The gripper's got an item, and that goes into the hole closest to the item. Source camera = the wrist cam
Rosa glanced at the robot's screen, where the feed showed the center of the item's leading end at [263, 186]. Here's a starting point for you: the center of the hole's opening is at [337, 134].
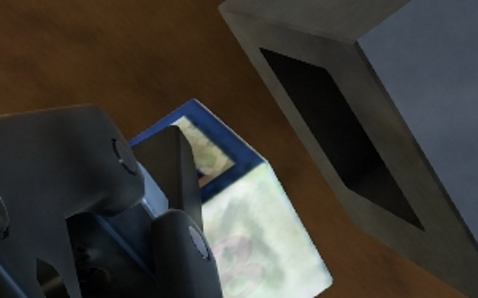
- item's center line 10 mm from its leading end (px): [218, 219]
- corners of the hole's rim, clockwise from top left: [257, 46], [327, 69], [427, 233], [345, 187]
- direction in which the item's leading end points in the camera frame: [0.81, -0.57, 0.13]
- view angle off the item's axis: 81 degrees
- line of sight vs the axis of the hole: 77 degrees
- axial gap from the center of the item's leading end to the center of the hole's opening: 17.4 mm
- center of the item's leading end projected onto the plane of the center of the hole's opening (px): [340, 130]
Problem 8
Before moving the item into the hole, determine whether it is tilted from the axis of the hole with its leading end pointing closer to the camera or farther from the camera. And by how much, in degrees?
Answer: farther, 1 degree
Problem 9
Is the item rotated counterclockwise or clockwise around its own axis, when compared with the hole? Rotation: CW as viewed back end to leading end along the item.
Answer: clockwise
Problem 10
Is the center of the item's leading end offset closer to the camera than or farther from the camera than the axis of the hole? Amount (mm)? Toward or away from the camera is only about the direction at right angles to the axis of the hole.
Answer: closer, 3.9 mm
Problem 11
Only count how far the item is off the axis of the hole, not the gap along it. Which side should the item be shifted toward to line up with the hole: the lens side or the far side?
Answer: the far side
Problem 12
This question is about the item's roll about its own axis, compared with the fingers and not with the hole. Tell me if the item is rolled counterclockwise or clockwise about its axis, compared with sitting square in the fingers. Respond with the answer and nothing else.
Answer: clockwise
